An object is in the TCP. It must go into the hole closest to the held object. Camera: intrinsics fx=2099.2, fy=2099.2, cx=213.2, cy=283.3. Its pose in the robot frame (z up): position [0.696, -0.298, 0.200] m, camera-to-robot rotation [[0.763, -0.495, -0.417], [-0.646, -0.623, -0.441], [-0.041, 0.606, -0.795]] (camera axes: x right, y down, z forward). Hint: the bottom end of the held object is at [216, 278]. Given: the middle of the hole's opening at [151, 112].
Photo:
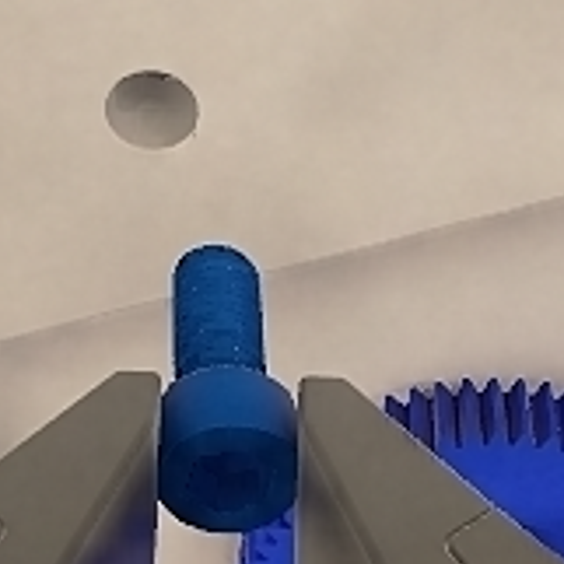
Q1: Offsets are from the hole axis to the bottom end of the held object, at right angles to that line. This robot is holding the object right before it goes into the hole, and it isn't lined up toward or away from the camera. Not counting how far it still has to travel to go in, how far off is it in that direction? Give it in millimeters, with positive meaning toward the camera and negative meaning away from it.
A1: -4.1 mm
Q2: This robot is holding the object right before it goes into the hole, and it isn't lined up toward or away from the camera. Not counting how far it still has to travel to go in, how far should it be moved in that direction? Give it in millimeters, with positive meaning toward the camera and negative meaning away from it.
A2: +4.1 mm
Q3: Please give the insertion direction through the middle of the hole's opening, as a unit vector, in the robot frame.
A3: [0.00, 0.00, -1.00]
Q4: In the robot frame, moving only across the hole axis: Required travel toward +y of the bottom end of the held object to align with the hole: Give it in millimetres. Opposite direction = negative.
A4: 8.4
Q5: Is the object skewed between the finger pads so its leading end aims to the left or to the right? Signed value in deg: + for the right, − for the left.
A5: -3
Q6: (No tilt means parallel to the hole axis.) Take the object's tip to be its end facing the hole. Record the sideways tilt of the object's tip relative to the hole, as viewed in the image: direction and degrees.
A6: Left, 4°
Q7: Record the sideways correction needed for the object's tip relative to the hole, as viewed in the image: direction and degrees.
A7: Right, 4°
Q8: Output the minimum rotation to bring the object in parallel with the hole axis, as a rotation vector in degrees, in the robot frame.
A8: [-3, -3, 0]
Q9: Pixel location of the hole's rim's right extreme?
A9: [196, 116]
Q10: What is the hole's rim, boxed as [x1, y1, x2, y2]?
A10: [107, 73, 196, 150]
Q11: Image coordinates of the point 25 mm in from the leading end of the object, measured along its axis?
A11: [226, 456]
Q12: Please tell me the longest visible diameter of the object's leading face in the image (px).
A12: 88 px
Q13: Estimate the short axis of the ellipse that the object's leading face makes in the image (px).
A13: 68 px
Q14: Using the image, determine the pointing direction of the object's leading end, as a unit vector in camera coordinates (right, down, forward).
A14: [-0.03, -0.61, 0.79]
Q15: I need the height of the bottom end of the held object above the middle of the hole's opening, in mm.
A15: 21.2 mm
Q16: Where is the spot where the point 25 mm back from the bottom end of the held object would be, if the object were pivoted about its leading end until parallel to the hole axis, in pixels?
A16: [204, 455]
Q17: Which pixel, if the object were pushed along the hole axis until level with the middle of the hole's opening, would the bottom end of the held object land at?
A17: [224, 153]
